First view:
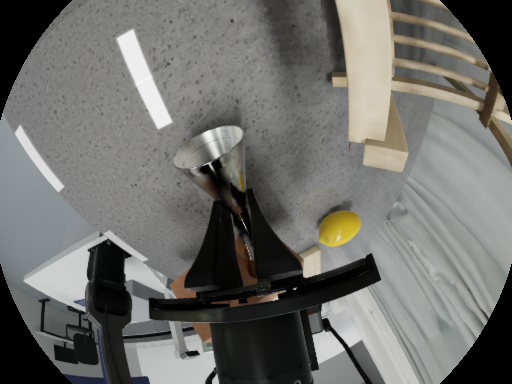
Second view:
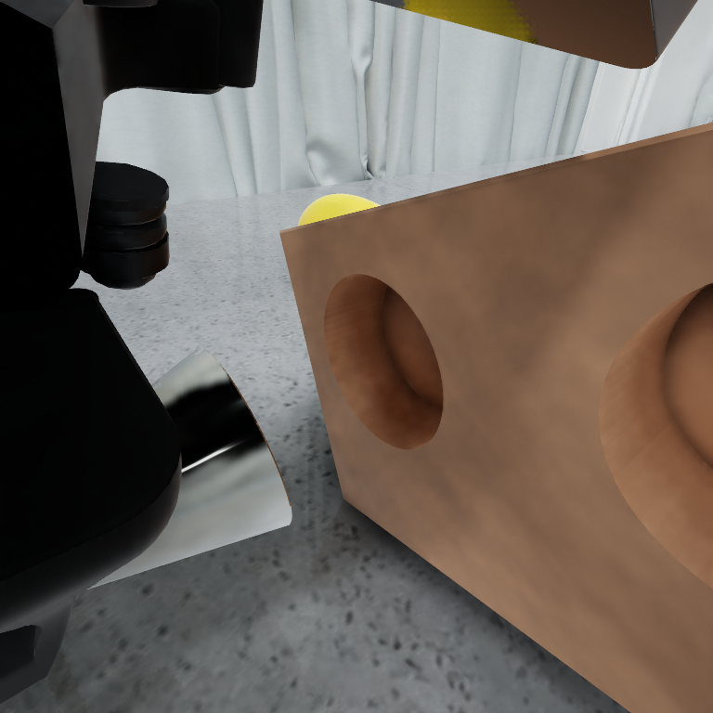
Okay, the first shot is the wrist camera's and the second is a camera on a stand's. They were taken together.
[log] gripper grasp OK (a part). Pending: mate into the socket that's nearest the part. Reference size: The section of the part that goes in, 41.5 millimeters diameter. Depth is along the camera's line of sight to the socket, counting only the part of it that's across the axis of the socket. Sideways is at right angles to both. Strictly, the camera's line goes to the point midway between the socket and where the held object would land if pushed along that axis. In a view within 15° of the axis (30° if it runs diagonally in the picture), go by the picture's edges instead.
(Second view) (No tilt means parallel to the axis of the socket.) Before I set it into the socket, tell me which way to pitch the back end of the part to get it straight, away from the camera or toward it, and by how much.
Toward the camera by 3.0°
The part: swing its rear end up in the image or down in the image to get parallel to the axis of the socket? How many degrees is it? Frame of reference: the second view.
Up, 3.9°
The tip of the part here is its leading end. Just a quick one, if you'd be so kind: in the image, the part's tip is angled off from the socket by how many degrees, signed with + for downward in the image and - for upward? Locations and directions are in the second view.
-3.9°
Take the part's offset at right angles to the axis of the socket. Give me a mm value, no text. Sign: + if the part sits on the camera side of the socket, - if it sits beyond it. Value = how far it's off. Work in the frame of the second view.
-8.4
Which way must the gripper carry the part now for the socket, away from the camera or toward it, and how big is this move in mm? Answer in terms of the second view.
Toward the camera, 8.4 mm.
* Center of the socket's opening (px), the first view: (261, 260)
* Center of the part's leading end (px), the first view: (255, 241)
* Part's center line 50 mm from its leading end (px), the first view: (239, 211)
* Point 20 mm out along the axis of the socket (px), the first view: (257, 254)
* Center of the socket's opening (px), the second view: (374, 364)
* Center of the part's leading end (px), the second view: (241, 436)
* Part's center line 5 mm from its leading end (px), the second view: (219, 448)
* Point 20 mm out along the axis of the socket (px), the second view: (301, 396)
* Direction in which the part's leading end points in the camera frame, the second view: [0.79, -0.40, 0.47]
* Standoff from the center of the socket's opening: 32.9 mm
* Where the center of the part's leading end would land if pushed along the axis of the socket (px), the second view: (362, 382)
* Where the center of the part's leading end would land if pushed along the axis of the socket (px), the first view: (262, 253)
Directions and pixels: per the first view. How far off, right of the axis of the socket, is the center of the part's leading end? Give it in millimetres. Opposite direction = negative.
5.1
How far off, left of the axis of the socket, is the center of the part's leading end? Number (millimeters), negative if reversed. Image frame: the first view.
-5.1
